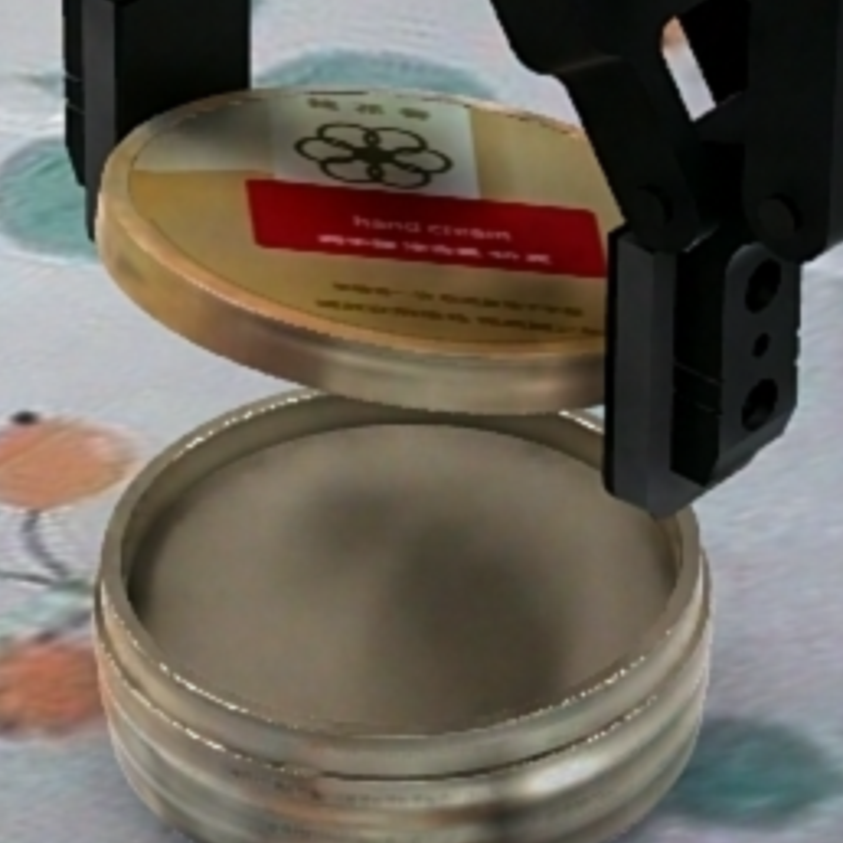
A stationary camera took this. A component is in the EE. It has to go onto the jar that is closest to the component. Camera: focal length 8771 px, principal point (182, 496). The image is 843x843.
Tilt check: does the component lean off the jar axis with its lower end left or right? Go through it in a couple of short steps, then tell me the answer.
Lower end at (413, 271)
10 mm back along its center line: (425, 193)
If it were straight, that would be at (411, 201)
The difference has a component of 14.1 px right
At about 8.67 px/mm, that's 14.1 / 8.67 = 1.6 mm
Its back end leans asin(1.6 / 10) = 9° that way, so its lower end points left
Answer: left
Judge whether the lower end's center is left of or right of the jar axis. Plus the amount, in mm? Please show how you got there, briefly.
Lower end at (413, 271), jar at (400, 549)
Gap along the axis ≈ 41.9 mm
Pushed straight on, it lands at (421, 559)
Its miss has a component of 20.3 px right
Scale that way ≈ 8.41 px/mm
Offset = 20.3 / 8.41 = 2.4 mm
Answer: right, 2.4 mm
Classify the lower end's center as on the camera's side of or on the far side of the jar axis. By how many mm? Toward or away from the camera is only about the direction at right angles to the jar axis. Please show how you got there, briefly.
Lower end at (413, 271), jar at (400, 549)
Gap along the axis ≈ 41.9 mm
Pushed straight on, it lands at (421, 559)
Its miss has a component of 10.5 px towards the camera
Scale that way ≈ 5.07 px/mm
Offset = 10.5 / 5.07 = 2.1 mm
Answer: camera's side, 2.1 mm
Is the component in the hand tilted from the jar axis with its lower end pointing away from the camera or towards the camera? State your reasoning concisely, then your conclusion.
Lower end at (413, 271)
10 mm back along its center line: (425, 193)
If it were straight, that would be at (411, 201)
The difference has a component of 9.0 px away from the camera
At about 4.94 px/mm, that's 9.0 / 4.94 = 1.8 mm
Its back end leans asin(1.8 / 10) = 10° that way, so its lower end points towards the camera
Answer: towards
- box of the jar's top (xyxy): [101, 374, 701, 735]
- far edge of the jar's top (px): (396, 372)
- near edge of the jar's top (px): (405, 737)
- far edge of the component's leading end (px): (400, 141)
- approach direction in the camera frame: [0.04, 0.80, 0.60]
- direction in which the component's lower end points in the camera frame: [-0.13, 0.89, 0.44]
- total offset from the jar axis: 3.2 mm
